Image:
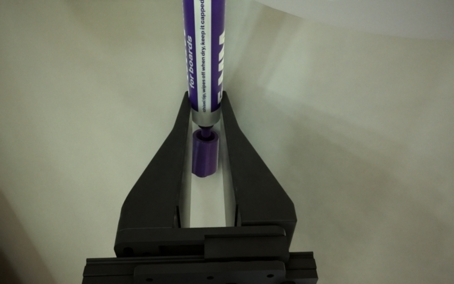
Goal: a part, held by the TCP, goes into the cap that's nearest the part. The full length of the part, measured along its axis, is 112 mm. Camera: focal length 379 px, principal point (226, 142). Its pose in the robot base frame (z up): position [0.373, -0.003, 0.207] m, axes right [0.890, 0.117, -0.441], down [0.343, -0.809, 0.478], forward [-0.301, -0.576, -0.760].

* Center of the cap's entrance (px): (205, 135)
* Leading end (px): (206, 136)
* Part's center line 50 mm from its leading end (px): (205, 71)
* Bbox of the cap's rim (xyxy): [195, 130, 215, 141]
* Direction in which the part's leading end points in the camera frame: [-0.04, 0.58, 0.82]
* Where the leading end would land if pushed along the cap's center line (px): (205, 137)
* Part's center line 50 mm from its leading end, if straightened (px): (215, 52)
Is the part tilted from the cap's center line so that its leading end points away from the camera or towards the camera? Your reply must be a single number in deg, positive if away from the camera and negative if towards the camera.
20
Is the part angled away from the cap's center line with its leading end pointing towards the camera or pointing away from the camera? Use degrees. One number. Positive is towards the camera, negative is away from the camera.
-20
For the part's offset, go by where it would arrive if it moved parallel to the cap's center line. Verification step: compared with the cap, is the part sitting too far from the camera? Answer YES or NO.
NO
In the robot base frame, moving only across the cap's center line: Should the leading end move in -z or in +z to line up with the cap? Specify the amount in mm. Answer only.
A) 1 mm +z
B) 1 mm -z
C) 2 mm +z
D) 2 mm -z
D
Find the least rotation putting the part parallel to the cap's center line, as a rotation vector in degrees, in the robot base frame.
[-20, 0, 5]
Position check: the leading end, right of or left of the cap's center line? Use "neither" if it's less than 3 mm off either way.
neither
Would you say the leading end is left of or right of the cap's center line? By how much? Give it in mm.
0 mm
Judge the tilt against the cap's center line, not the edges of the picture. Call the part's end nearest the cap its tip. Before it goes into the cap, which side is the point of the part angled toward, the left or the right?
It's angled toward the right.
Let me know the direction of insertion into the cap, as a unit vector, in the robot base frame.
[0.00, -1.00, 0.01]
